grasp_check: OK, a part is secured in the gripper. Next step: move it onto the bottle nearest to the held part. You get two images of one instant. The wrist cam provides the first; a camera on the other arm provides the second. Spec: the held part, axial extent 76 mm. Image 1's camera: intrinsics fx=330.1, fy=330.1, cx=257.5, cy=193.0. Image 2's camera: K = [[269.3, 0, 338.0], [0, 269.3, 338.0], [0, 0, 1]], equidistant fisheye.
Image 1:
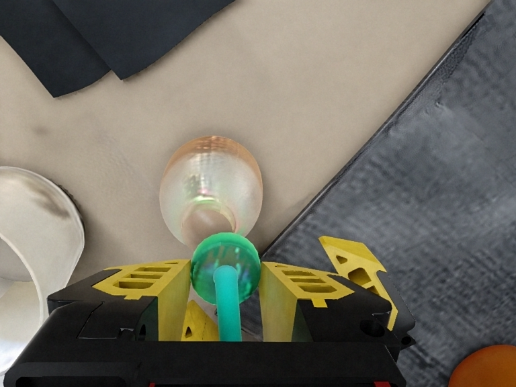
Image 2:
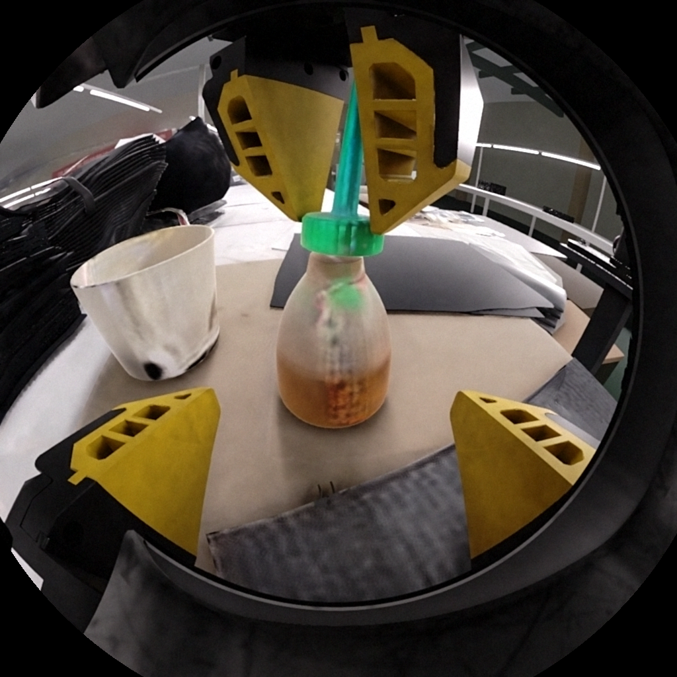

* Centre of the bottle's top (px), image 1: [207, 233]
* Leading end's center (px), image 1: [225, 263]
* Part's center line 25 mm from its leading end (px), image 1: [225, 291]
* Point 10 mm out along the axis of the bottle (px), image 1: [206, 242]
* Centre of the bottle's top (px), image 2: [336, 254]
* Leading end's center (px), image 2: [341, 246]
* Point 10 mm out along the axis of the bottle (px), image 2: [337, 233]
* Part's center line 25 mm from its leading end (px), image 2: [346, 183]
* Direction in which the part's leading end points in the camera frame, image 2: [-0.07, 0.84, 0.53]
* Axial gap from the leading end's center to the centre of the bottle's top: 8.6 mm
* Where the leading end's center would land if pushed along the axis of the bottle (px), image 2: [340, 266]
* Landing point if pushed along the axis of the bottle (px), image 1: [225, 254]
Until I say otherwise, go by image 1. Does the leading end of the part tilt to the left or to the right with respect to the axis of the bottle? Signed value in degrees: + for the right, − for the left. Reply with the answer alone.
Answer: 1
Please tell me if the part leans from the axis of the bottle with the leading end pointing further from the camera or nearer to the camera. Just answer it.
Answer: Further
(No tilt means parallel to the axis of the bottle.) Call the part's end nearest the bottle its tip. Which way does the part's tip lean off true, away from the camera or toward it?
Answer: Away
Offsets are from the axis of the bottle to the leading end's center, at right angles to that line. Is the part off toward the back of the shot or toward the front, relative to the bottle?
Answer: Toward the back
